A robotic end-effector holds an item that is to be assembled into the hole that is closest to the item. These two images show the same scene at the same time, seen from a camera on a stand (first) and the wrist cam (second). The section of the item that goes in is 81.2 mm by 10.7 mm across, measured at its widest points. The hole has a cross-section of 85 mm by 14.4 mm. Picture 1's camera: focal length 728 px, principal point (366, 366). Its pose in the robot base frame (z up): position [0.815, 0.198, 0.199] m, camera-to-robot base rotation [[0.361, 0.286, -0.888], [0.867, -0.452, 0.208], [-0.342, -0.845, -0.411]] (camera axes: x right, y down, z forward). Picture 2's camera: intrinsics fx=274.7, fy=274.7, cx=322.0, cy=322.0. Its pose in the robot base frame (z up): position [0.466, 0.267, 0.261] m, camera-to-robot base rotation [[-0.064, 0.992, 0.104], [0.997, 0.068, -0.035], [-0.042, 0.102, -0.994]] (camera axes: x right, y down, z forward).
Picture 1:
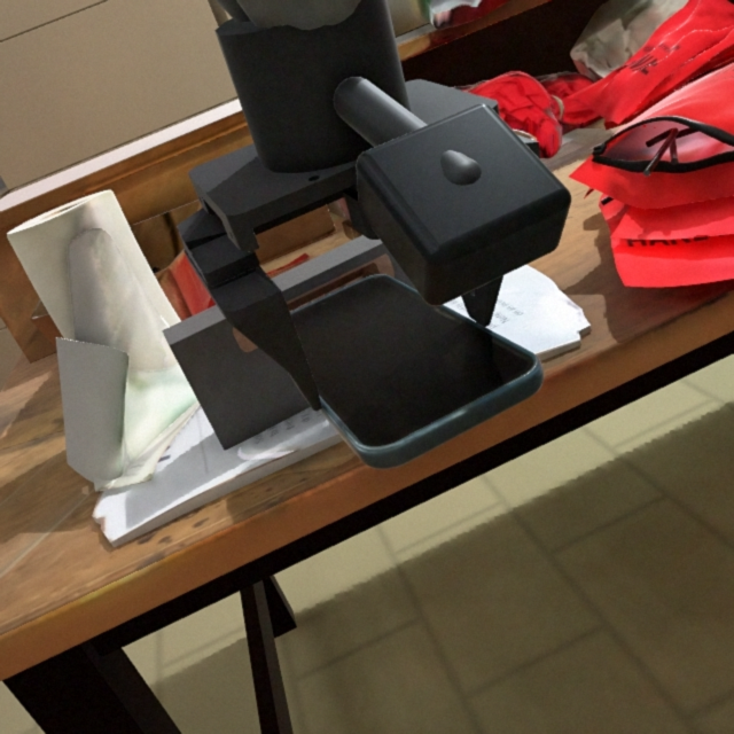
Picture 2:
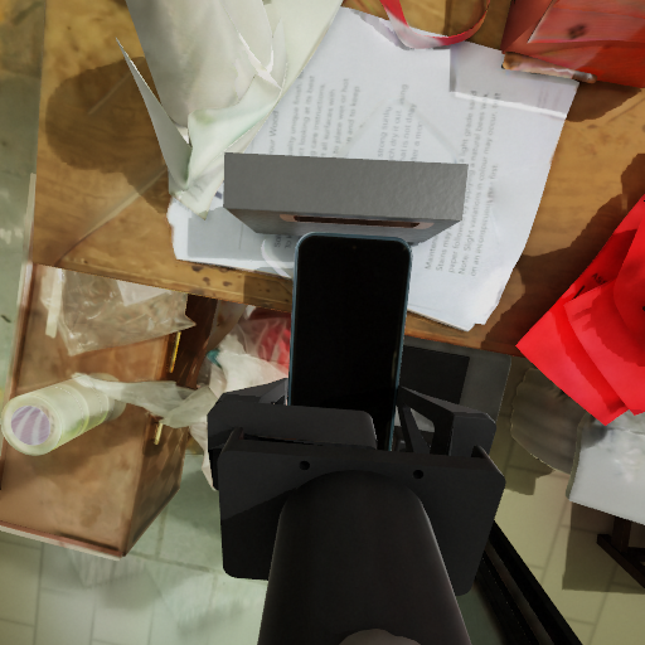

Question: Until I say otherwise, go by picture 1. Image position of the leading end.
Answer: (321, 305)
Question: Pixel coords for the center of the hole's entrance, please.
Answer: (316, 303)
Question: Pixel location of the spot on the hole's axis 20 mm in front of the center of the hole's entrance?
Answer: (327, 310)
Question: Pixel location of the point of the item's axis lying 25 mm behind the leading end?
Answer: (335, 317)
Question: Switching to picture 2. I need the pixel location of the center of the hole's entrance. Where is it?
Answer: (355, 222)
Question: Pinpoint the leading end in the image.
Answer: (354, 234)
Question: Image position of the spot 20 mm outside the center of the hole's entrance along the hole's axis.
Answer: (353, 251)
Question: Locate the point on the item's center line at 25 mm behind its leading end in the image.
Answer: (351, 271)
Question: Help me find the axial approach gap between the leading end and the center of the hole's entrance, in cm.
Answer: 0.86
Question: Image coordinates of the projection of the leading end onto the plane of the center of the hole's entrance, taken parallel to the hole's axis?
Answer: (355, 221)
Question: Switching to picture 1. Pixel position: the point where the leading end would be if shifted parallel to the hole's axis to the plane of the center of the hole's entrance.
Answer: (316, 302)
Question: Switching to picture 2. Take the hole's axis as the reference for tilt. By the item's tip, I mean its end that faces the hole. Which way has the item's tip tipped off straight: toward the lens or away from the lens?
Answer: Toward the lens, by 2.3°.
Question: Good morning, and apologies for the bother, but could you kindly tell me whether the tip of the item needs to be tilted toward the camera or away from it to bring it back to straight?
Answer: Away
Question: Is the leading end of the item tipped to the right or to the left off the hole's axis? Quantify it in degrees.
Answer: 0.3° right
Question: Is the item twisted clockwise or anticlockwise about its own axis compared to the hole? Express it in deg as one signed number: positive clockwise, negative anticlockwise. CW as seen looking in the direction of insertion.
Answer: 1.1
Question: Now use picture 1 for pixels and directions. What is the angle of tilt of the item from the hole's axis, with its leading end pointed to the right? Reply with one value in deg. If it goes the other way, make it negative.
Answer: -0.7
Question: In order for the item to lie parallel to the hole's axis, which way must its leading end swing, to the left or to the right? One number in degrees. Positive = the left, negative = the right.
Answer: -0.7
